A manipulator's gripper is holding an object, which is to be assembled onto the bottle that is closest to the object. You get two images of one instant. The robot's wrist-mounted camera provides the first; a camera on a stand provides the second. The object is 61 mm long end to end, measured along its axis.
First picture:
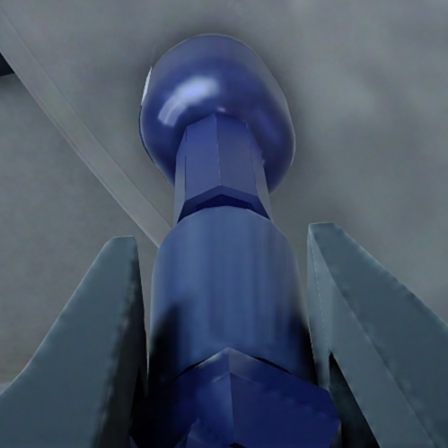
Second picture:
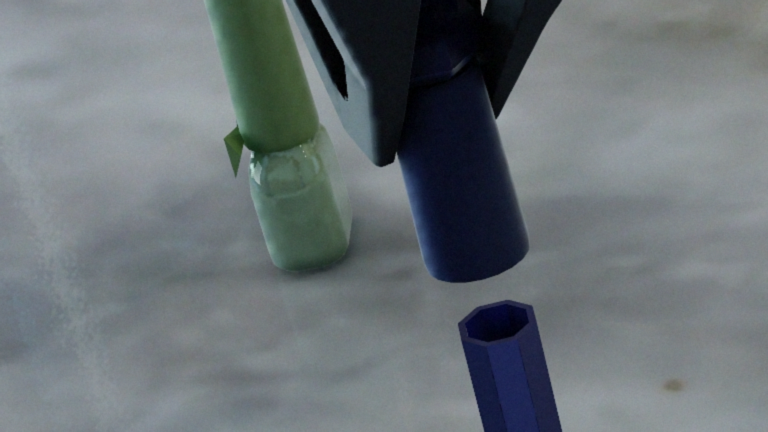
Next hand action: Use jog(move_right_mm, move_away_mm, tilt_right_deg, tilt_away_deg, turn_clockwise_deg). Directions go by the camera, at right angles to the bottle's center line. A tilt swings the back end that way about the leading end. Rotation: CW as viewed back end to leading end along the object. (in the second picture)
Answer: jog(0.2, -0.5, 0, -3, 0)
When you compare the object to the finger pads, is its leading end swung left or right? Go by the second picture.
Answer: right
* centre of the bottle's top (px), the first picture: [223, 232]
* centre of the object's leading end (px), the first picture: [225, 273]
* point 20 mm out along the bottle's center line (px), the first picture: [225, 291]
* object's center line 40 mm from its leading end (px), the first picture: [235, 428]
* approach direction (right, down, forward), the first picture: [0.06, -0.29, 0.96]
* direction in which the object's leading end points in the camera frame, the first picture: [0.05, -0.24, 0.97]
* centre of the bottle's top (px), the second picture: [496, 322]
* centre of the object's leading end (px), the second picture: [477, 254]
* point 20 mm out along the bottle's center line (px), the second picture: [474, 235]
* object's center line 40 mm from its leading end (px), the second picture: [428, 68]
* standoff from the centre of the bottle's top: 15 mm
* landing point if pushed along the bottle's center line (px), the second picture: [495, 321]
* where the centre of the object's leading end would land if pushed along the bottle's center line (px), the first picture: [223, 229]
